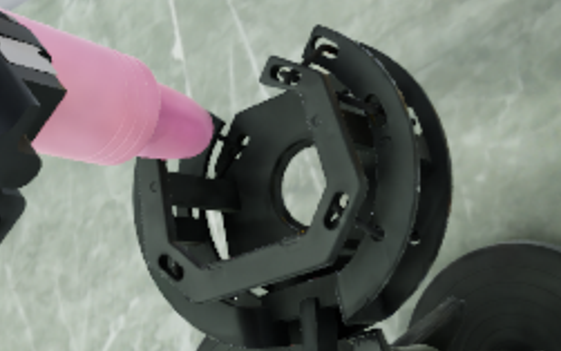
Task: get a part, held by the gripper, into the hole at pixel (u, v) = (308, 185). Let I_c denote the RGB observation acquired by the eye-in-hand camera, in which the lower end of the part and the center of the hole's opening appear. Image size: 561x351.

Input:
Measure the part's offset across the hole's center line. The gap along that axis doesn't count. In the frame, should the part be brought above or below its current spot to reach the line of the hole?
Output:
Below

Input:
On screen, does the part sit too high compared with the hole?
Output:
Yes

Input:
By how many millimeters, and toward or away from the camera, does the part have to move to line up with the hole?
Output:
18 mm toward the camera.

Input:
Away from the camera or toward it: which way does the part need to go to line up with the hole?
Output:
toward
